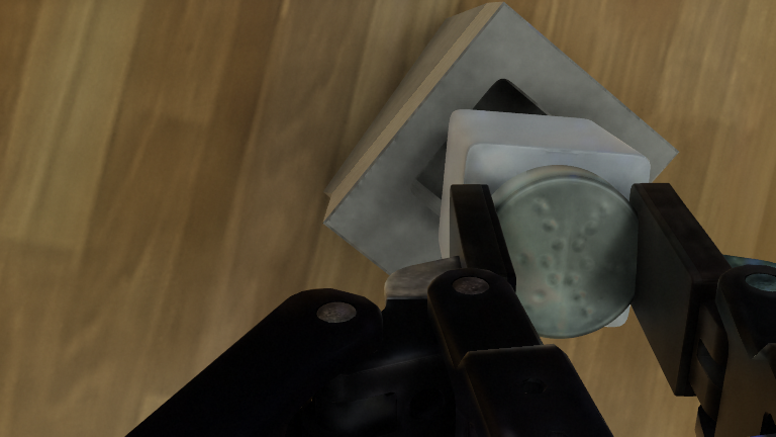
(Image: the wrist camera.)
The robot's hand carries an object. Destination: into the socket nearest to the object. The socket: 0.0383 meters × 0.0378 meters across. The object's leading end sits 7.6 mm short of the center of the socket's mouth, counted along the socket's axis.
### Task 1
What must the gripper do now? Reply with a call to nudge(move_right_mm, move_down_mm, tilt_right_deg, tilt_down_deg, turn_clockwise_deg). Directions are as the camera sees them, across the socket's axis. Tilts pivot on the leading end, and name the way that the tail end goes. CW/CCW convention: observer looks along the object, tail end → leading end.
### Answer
nudge(-0.2, 0.3, 0, -1, 35)
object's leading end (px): x=514, y=183
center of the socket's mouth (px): x=510, y=179
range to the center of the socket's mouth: 23.7 cm
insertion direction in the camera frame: [0.00, -0.22, 0.98]
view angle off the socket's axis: 13°
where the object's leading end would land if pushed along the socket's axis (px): x=511, y=178
